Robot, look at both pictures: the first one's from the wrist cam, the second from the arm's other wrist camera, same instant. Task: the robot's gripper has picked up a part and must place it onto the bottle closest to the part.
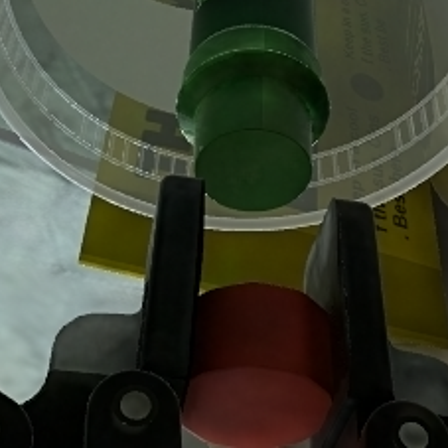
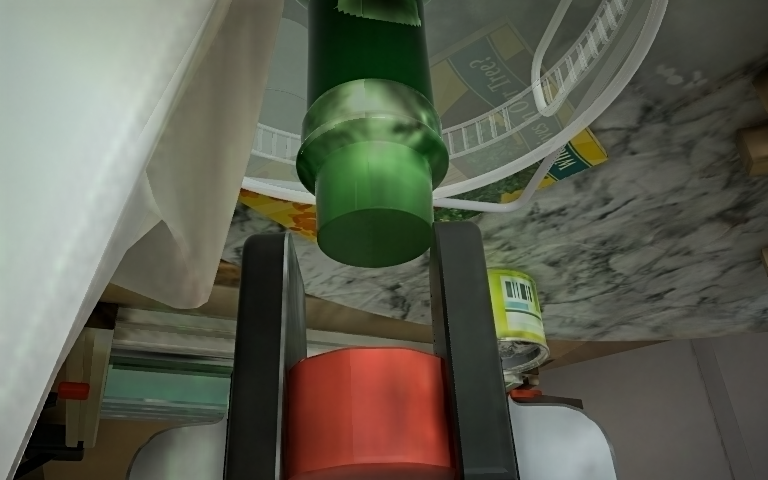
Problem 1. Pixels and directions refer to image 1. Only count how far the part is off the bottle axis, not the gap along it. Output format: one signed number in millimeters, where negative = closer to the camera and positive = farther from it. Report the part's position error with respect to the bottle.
7
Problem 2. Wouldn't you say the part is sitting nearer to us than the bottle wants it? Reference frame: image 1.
No
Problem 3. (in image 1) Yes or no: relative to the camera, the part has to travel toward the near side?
Yes
